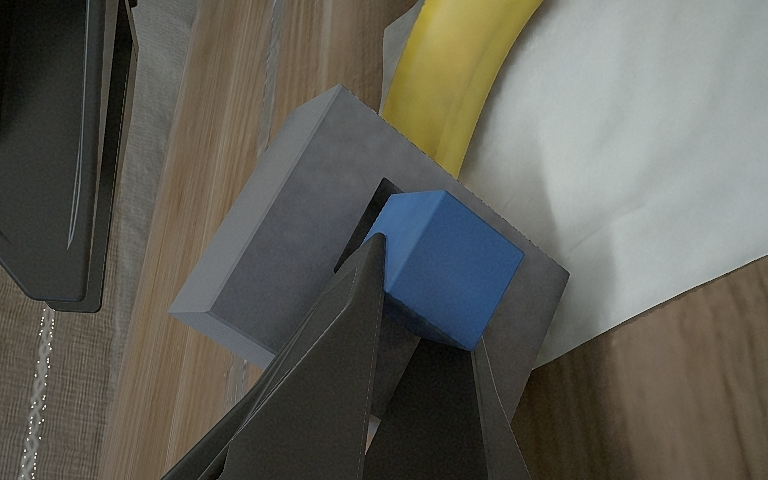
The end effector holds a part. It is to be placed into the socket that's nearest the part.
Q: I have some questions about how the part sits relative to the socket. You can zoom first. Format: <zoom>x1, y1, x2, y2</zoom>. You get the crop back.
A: <zoom>240, 130, 540, 430</zoom>
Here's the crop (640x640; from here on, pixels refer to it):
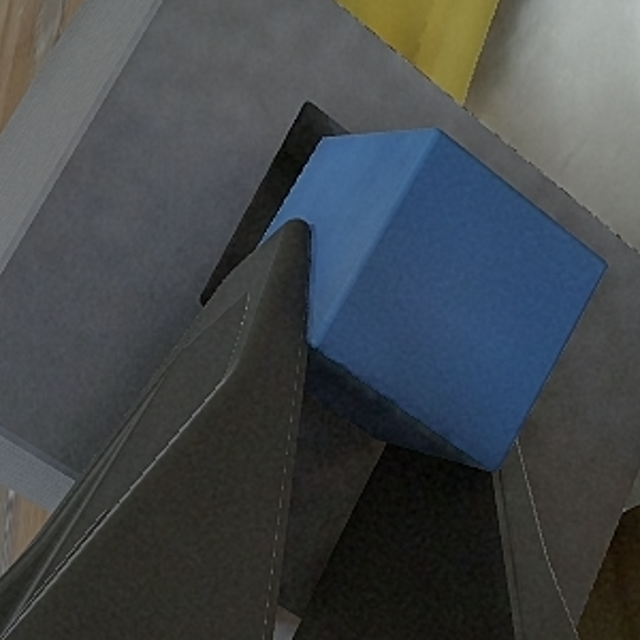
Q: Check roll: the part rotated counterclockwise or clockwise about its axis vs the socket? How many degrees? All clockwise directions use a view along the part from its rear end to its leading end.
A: 0°
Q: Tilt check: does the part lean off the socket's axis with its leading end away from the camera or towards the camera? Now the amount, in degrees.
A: away, 6°
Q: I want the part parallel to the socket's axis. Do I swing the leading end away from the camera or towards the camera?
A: towards
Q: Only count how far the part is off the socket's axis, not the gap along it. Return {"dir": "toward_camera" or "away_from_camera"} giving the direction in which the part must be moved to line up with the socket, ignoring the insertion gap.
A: {"dir": "away_from_camera"}
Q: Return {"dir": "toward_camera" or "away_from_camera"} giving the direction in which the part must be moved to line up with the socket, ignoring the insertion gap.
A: {"dir": "away_from_camera"}
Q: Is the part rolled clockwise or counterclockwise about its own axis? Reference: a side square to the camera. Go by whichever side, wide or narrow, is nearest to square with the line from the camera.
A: clockwise
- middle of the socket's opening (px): (343, 264)
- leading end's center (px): (350, 290)
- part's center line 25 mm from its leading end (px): (465, 302)
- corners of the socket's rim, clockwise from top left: (306, 98), (473, 230), (379, 428), (196, 302)
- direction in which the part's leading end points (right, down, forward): [-0.44, -0.02, 0.90]
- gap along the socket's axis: 2.2 mm
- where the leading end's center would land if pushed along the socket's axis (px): (340, 291)
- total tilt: 8°
